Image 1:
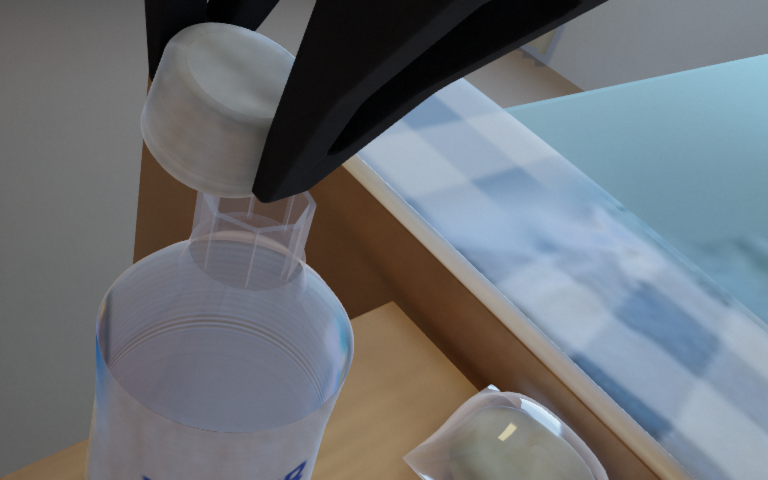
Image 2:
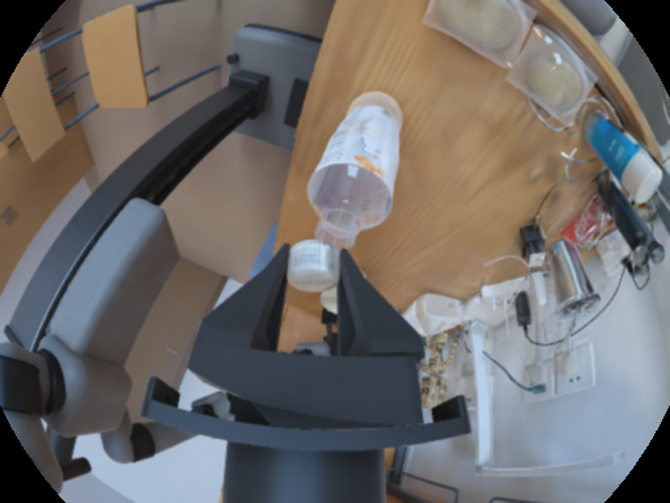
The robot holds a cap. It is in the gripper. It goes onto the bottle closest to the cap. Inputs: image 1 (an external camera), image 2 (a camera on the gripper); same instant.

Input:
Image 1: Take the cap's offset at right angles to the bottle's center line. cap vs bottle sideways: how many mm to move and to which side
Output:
10.2 mm, right

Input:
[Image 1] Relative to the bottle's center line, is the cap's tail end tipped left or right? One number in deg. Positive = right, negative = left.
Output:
+10.9

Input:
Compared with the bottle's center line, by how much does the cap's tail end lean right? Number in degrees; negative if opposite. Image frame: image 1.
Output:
+10.9

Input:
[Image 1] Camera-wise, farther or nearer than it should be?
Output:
Farther

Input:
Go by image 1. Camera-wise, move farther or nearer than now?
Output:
Nearer

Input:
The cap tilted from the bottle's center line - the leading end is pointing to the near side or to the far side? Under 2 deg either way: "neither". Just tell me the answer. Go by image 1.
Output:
Far side
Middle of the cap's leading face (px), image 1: (215,145)
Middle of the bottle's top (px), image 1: (258,195)
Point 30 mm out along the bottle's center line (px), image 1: (286,64)
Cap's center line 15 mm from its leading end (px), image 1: (239,91)
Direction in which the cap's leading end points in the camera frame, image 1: [-0.46, 0.57, 0.68]
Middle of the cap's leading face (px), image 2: (314,252)
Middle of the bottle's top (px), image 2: (333,240)
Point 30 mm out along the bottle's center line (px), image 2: (319,283)
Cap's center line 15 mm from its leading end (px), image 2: (313,275)
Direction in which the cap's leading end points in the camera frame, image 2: [-0.01, -0.82, 0.57]
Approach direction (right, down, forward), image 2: [0.24, -0.78, 0.58]
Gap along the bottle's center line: 8.5 mm
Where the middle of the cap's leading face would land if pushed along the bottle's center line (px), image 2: (318,241)
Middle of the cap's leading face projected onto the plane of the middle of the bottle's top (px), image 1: (209,180)
